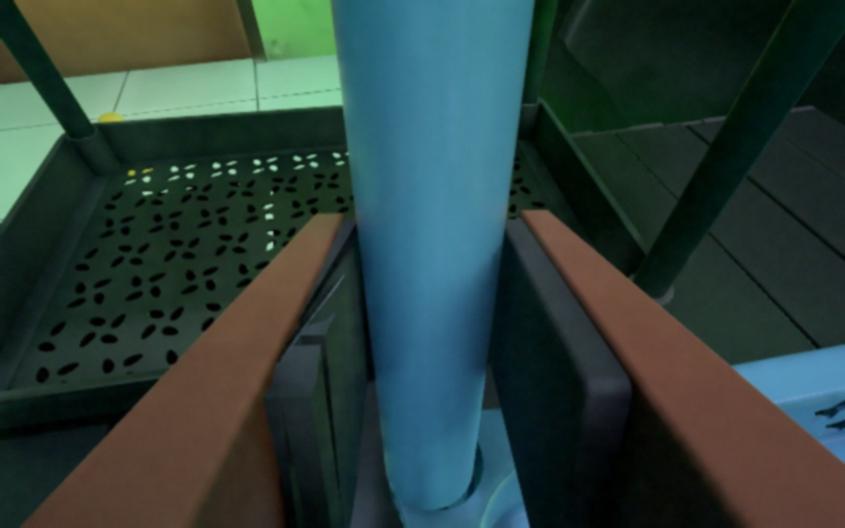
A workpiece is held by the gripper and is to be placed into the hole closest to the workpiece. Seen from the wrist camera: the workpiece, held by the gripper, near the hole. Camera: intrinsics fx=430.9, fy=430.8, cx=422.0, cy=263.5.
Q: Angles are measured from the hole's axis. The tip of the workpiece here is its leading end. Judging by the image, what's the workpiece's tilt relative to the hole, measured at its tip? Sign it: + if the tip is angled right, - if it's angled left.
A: 3°
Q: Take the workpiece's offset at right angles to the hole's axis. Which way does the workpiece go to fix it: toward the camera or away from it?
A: Away from the camera, 4.1 mm.
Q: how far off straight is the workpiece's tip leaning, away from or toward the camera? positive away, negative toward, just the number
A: -16°
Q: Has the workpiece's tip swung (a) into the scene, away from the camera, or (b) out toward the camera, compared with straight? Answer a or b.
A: b
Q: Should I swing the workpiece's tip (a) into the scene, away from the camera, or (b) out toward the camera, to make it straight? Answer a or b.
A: a
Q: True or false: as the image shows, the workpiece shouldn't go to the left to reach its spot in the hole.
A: True
